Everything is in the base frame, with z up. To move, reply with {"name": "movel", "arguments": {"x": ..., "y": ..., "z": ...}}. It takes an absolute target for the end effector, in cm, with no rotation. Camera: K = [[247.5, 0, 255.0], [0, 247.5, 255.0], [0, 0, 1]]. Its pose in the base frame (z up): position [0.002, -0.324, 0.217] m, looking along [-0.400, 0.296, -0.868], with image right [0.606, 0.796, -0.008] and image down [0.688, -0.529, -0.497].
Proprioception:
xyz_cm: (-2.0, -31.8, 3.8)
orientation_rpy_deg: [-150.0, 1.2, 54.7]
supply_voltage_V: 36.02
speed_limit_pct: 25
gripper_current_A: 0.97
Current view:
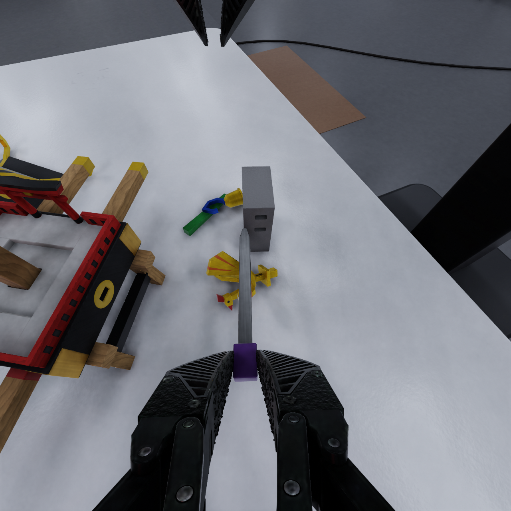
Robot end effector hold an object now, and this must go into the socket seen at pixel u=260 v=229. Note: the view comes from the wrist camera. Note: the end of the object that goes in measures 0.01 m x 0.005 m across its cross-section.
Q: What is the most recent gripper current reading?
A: 0.97 A
